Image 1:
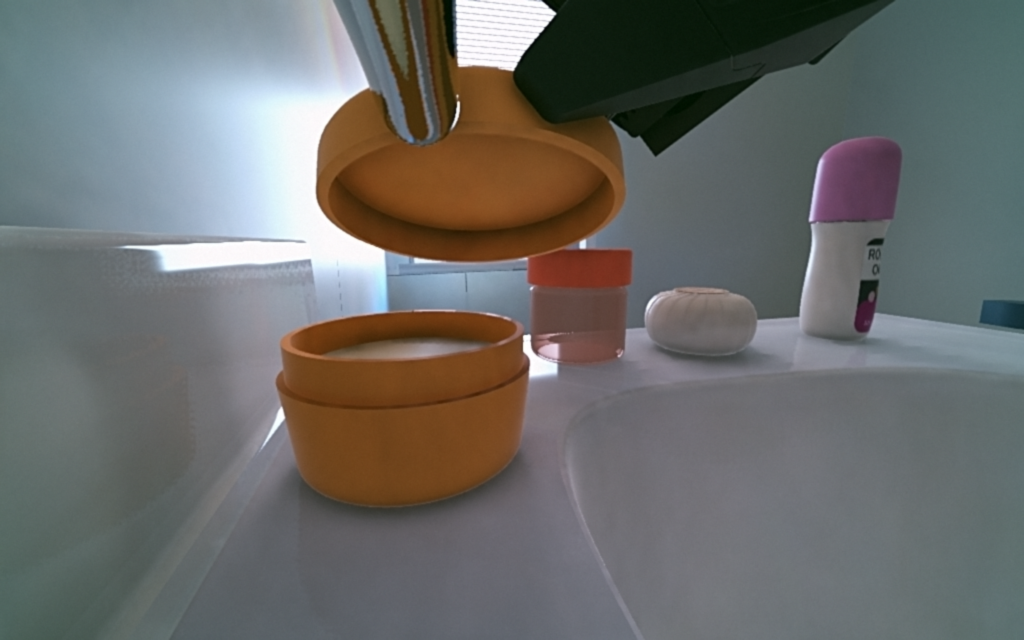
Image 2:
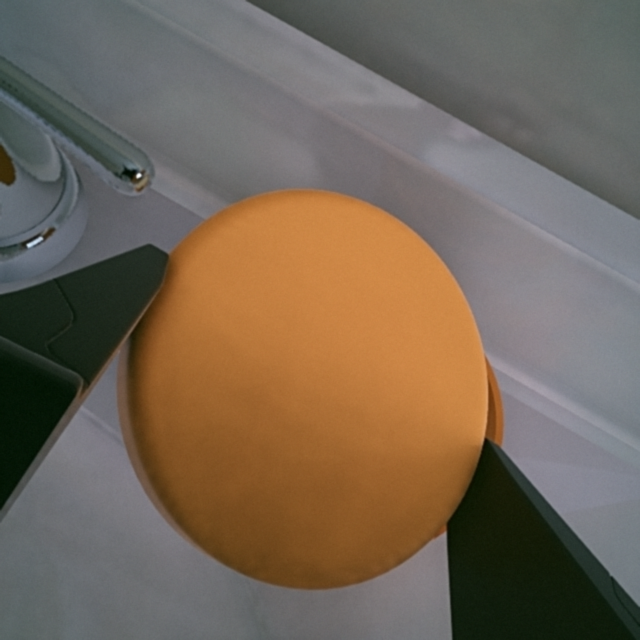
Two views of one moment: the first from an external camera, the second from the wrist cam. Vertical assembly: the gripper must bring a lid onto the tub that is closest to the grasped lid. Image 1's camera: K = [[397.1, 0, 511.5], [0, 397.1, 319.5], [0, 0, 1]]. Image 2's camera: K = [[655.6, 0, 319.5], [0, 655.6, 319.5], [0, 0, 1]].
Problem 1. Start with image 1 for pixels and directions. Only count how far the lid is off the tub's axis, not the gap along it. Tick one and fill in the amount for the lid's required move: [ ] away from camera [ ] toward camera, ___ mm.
Away from camera, 15.0 mm
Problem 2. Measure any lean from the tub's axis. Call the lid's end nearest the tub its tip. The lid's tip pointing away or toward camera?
toward
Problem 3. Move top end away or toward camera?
toward
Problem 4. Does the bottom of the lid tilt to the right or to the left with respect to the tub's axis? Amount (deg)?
1° left
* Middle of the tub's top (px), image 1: (410, 328)
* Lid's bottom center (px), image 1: (476, 218)
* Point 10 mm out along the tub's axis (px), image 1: (408, 294)
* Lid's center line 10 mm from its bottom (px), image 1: (475, 182)
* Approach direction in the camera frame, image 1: [0.00, 0.98, 0.19]
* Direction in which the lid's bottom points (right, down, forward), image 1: [0.05, 0.98, -0.17]
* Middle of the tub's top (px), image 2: (377, 400)
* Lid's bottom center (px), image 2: (307, 383)
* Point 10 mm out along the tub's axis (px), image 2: (388, 388)
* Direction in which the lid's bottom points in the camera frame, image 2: [-0.45, 0.16, 0.88]
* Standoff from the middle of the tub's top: 30.7 mm
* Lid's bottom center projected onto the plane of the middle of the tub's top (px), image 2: (285, 424)
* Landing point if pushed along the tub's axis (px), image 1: (478, 337)
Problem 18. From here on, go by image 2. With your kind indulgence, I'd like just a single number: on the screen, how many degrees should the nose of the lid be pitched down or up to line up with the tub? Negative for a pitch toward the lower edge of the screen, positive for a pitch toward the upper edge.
-12°
